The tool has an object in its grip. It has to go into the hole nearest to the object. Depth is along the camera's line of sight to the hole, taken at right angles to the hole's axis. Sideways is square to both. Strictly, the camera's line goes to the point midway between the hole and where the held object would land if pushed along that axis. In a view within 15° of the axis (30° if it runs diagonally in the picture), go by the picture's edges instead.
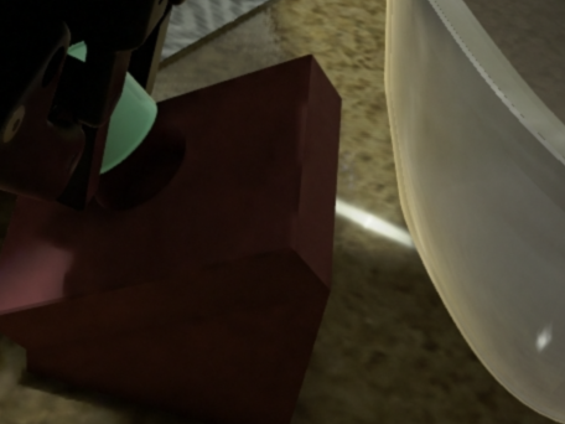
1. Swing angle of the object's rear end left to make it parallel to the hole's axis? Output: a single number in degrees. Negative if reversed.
0
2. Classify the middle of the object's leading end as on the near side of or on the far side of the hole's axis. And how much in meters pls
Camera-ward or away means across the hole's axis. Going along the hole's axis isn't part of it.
0.003 m to the far side
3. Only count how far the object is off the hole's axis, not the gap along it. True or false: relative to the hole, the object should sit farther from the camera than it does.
False
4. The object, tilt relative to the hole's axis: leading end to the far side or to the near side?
Near side
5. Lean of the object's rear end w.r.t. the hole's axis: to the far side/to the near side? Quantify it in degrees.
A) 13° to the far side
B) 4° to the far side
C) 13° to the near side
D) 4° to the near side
A
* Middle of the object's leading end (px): [117, 138]
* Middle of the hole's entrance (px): [138, 163]
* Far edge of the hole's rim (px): [116, 141]
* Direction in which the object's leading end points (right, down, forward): [0.57, 0.63, 0.53]
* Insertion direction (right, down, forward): [0.46, 0.54, 0.70]
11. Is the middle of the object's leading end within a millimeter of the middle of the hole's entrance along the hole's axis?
No
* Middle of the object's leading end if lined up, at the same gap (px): [121, 146]
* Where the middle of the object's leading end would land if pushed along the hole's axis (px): [135, 156]
